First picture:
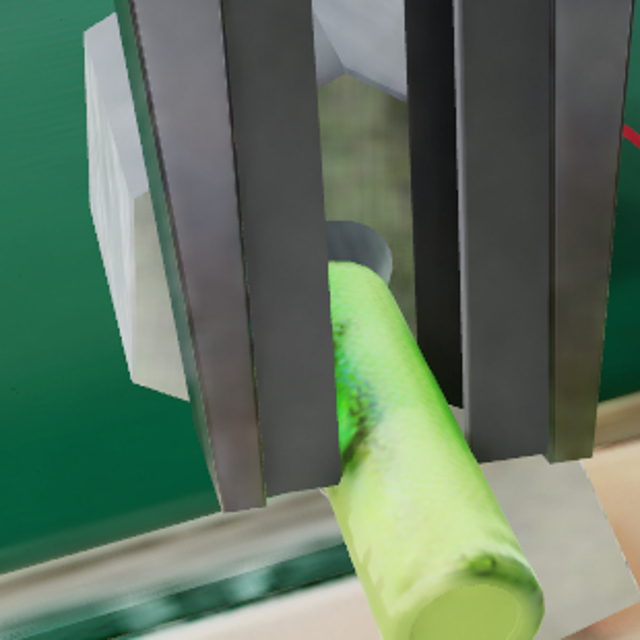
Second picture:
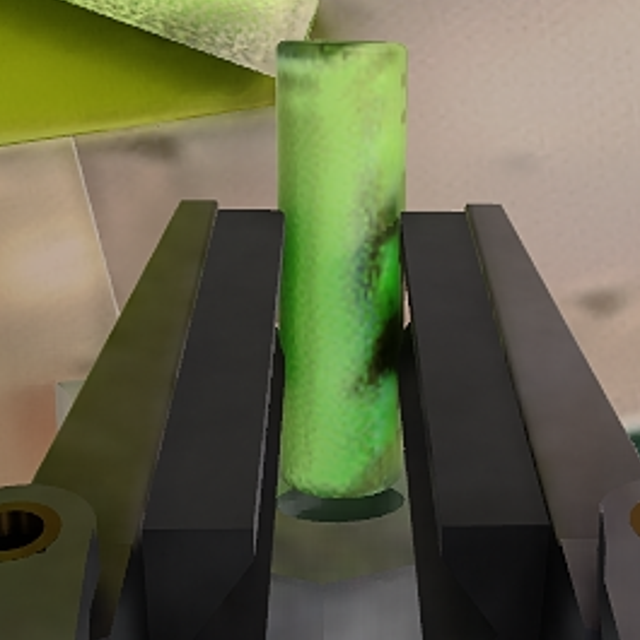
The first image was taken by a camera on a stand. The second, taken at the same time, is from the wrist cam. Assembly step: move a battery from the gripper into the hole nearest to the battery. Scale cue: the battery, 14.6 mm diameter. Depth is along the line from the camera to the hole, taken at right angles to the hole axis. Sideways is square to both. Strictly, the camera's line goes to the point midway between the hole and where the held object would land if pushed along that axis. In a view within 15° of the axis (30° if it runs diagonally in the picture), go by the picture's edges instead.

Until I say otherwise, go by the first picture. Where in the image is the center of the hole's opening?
(327, 276)
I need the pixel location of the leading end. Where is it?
(328, 313)
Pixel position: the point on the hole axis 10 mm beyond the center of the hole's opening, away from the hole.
(349, 328)
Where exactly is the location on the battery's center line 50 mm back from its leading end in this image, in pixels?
(460, 612)
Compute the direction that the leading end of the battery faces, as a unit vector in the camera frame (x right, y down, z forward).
[-0.13, -0.59, 0.80]
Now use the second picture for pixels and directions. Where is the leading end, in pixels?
(341, 477)
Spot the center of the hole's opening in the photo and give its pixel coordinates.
(339, 500)
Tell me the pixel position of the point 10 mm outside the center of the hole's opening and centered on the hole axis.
(338, 418)
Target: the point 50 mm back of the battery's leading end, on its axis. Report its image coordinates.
(342, 59)
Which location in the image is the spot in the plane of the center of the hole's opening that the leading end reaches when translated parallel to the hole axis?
(341, 490)
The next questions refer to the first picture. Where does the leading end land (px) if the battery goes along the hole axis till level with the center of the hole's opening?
(325, 304)
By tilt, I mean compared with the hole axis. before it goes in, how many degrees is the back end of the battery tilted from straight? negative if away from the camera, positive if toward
+4°
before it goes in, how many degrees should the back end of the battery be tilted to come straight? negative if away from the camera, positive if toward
-4°
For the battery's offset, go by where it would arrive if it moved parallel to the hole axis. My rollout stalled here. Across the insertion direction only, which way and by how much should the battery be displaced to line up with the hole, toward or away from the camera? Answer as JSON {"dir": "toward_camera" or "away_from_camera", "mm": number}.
{"dir": "toward_camera", "mm": 4}
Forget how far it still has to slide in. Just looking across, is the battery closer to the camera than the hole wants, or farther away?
farther away
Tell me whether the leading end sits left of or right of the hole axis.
left
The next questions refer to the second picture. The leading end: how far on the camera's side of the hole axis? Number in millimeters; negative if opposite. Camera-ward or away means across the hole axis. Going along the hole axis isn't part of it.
-4
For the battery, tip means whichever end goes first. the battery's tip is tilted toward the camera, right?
no
